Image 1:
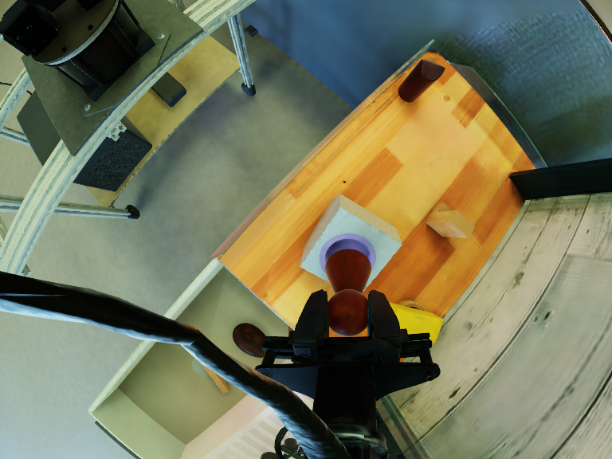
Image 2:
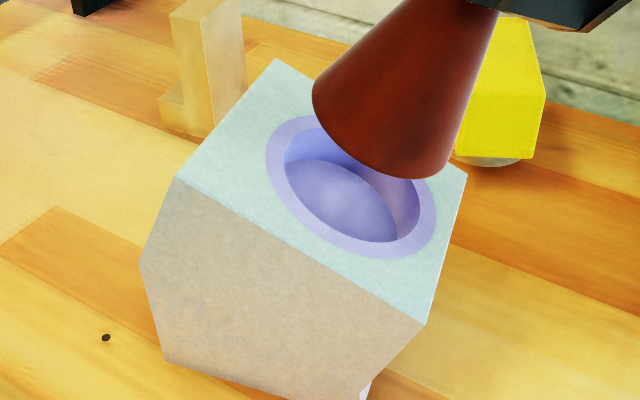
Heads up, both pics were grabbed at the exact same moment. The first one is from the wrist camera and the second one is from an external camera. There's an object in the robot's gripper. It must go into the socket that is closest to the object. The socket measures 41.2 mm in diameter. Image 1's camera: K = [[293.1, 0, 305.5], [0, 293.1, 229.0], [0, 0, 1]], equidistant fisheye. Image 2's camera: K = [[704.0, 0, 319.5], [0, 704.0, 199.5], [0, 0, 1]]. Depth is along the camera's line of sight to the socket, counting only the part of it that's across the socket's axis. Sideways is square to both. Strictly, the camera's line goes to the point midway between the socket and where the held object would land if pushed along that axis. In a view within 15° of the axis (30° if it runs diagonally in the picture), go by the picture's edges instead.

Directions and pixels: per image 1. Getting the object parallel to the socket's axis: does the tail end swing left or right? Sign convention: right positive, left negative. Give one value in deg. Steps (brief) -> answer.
Leading end at [348, 268]
50 mm back along its center line: [348, 307]
If it were straight, that would be at [349, 307]
The difference has a component of 1.1 px left
At about 1.45 px/mm, that's 1.1 / 1.45 = 0.8 mm
Its tail end leans asin(0.8 / 50) = 1° that way, so its leading end points right
Answer: 1
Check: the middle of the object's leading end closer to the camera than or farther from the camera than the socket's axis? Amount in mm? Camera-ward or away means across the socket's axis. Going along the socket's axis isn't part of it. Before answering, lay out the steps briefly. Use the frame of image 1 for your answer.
Image 1: leading end at [348, 268], socket at [347, 259]
Image 2: leading end at [380, 122], socket at [353, 181]
Let g be the gap along the axis, d the offset away from image 1's camera, and s the offset to the right in image 1
s ≈ 0.0 mm
In image 1 it looks 8.0 mm out along the axis: 0.5 g + 0.86 d = 8.0
In image 2 it looks 15.9 mm out along the axis: 0.79 g + 0.4 d + 0.47 s = 15.9
Solving: g = 21.8 mm, d = -3.4 mm
Answer: closer, 3.4 mm
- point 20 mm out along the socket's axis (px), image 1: [348, 271]
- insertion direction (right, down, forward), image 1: [0.10, -0.41, 0.91]
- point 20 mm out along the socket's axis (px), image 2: [388, 130]
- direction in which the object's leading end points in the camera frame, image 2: [-0.41, 0.63, 0.66]
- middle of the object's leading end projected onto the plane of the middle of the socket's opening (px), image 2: [342, 180]
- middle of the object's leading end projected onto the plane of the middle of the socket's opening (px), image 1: [347, 255]
